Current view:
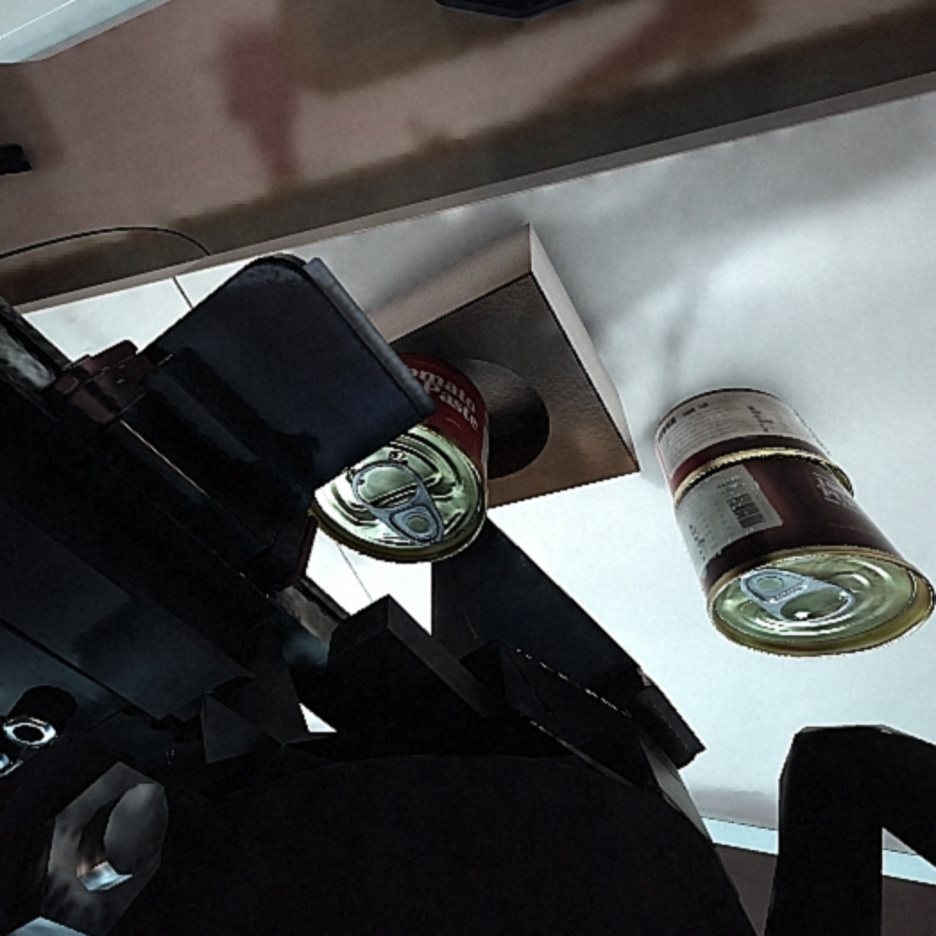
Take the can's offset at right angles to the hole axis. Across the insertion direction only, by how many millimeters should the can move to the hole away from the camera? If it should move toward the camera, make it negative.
+1.4 mm
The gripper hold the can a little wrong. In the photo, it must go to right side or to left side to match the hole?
Right side
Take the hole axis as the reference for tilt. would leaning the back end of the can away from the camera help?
yes
